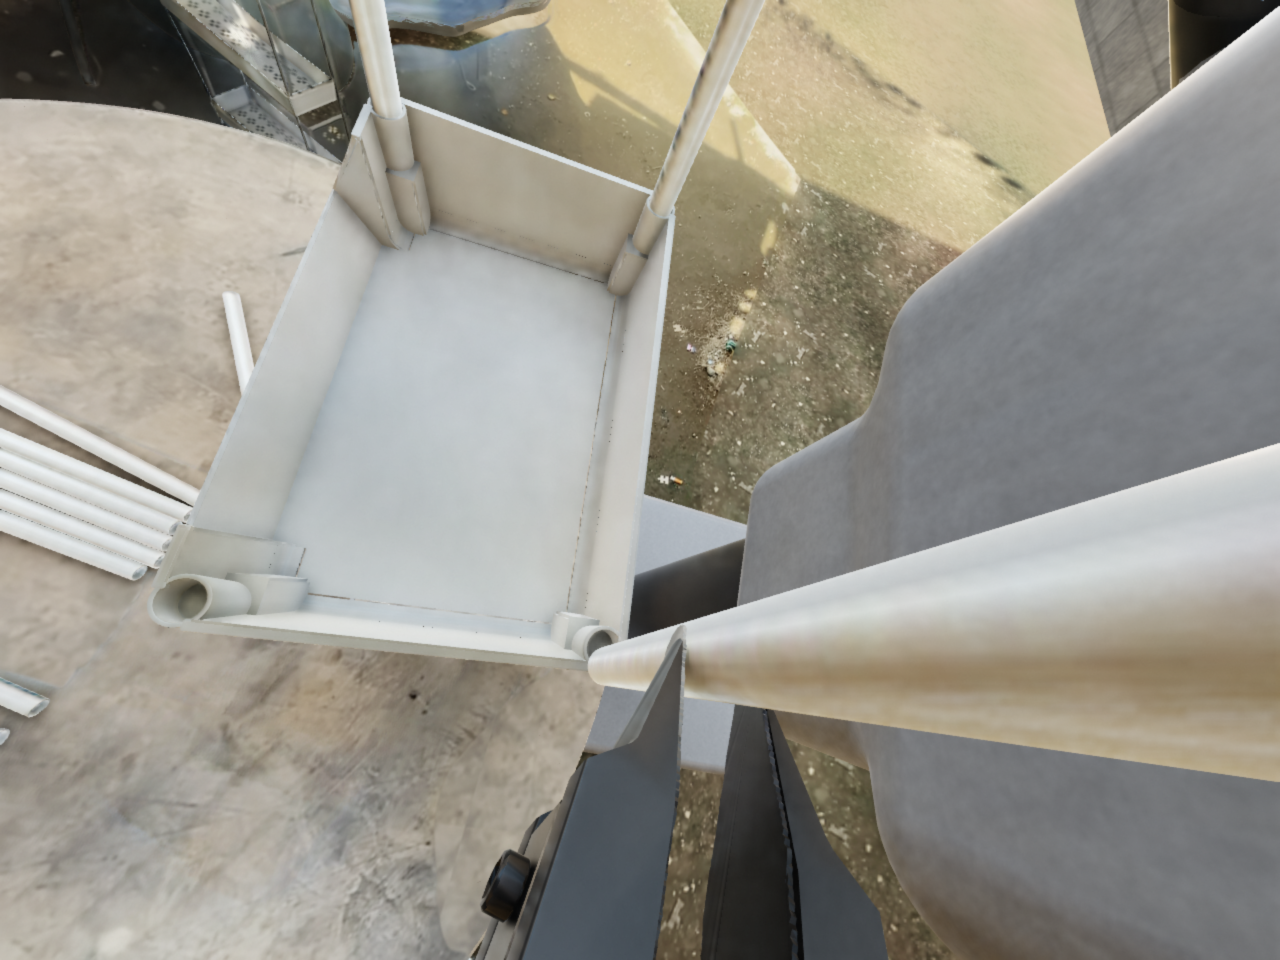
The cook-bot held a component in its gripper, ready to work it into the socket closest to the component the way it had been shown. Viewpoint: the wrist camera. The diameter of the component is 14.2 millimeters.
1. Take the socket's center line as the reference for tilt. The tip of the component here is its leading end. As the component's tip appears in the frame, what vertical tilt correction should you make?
Tip tilted up

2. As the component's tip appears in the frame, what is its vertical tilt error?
Tip tilted down

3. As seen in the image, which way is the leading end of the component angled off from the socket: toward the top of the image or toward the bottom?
bottom

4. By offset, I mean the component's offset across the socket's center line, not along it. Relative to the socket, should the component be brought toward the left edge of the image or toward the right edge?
It should be brought toward the right edge.

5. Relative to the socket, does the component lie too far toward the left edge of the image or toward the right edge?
It lies too far toward the left edge.

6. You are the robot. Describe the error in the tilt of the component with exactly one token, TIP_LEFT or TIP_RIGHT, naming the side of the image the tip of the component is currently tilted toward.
TIP_RIGHT

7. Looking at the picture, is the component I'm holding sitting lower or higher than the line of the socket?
lower
